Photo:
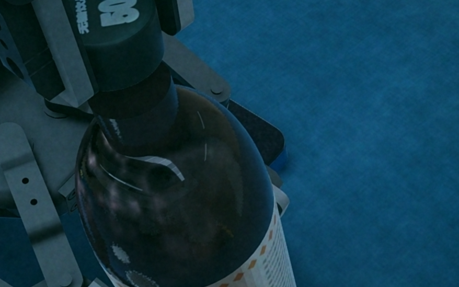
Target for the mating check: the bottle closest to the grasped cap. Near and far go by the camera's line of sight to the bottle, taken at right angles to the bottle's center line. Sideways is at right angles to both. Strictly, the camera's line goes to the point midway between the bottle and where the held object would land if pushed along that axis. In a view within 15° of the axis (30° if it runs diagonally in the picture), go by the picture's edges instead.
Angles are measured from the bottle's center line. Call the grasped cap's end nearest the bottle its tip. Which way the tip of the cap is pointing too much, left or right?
It points too much to the left.
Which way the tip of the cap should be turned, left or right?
It should be turned to the right.
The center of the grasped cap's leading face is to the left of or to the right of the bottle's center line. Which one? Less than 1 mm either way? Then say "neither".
neither
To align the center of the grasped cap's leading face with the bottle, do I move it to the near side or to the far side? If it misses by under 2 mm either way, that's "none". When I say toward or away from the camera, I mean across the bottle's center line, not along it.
Near side
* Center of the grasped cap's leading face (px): (113, 53)
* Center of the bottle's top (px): (128, 86)
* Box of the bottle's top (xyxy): [86, 55, 171, 119]
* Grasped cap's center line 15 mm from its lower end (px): (101, 11)
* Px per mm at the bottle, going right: 3.6
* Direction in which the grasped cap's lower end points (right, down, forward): [0.08, 0.64, 0.77]
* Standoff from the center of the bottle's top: 8 mm
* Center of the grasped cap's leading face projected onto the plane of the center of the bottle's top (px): (122, 74)
